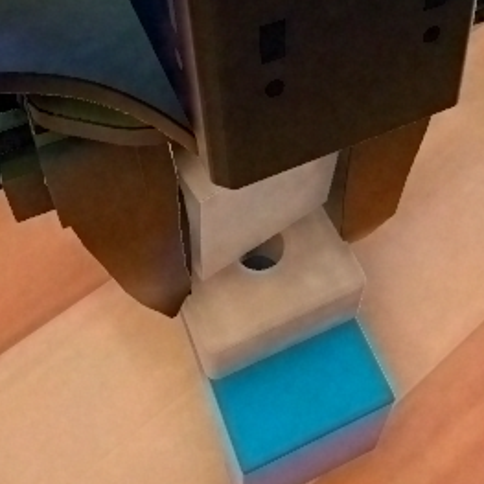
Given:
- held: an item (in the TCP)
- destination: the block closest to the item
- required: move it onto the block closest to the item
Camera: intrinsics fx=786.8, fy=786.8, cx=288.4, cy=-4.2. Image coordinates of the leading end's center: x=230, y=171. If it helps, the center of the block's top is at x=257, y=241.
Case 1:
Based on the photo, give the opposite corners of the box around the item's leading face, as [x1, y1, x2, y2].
[120, 80, 343, 281]
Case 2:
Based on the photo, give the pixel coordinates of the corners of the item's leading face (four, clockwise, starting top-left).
x=120, y=152, x=254, y=80, x=343, y=191, x=202, y=281
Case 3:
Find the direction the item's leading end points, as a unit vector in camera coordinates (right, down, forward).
[-0.07, 0.65, 0.75]
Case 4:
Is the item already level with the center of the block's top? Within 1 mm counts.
no
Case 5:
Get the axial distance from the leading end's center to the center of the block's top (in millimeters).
5.8
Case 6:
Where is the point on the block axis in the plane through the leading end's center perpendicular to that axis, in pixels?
x=257, y=225
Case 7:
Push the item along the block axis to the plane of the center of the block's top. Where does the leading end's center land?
x=231, y=188
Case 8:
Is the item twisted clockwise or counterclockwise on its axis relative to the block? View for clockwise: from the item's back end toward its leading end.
counterclockwise
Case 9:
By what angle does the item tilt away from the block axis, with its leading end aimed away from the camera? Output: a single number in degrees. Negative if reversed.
4
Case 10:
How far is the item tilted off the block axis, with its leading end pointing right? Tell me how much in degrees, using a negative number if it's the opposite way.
-2
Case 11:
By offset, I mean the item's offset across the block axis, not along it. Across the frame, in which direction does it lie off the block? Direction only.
left
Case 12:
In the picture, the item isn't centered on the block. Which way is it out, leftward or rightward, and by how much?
Leftward, 4.8 mm
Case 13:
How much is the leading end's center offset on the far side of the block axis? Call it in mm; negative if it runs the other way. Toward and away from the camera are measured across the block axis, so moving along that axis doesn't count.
10.8
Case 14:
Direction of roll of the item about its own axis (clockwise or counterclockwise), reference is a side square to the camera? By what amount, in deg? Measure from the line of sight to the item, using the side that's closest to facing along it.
34 degrees counterclockwise
